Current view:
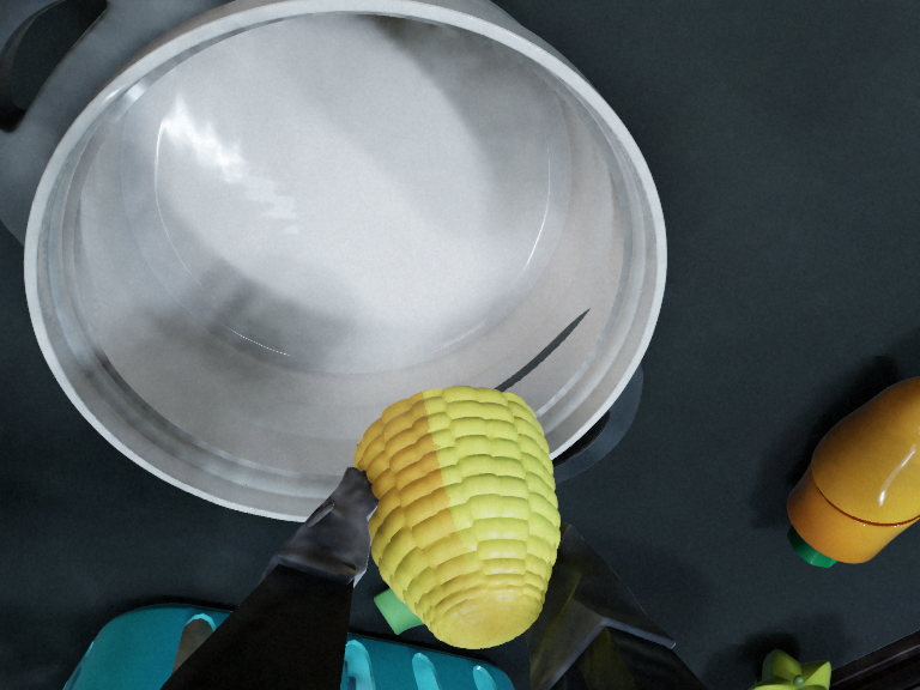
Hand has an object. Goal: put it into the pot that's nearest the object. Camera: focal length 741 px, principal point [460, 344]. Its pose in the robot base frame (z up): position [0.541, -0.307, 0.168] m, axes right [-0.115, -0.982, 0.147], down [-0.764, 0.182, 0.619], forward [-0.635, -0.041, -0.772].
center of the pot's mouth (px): [367, 327]
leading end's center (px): [447, 445]
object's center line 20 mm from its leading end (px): [467, 532]
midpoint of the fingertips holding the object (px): [459, 503]
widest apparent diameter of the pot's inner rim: 621 px
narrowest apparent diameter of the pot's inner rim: 505 px
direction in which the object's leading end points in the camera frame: [-0.19, -0.68, 0.71]
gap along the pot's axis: 12.8 mm
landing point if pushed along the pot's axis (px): [439, 400]
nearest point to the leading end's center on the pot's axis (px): [371, 371]
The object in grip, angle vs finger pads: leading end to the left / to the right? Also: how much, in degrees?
left, 13°
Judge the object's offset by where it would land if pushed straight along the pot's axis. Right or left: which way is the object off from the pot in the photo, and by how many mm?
Right, 12.0 mm
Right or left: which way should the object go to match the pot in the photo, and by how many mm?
Left, 12.0 mm
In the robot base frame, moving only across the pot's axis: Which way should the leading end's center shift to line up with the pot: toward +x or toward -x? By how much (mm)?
+x, 22.1 mm
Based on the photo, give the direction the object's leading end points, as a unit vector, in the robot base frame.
[0.09, 0.03, -1.00]
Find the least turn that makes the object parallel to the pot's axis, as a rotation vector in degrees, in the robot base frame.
[-2, 5, 0]
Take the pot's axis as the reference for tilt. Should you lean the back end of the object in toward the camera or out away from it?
toward
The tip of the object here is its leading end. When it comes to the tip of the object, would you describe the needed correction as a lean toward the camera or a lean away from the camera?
Away
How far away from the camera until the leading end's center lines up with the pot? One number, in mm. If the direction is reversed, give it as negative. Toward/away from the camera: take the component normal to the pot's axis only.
-21.5
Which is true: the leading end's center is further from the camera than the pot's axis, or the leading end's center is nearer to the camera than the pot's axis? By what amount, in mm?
further, 21.5 mm
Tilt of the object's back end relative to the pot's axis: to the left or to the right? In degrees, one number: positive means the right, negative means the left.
2
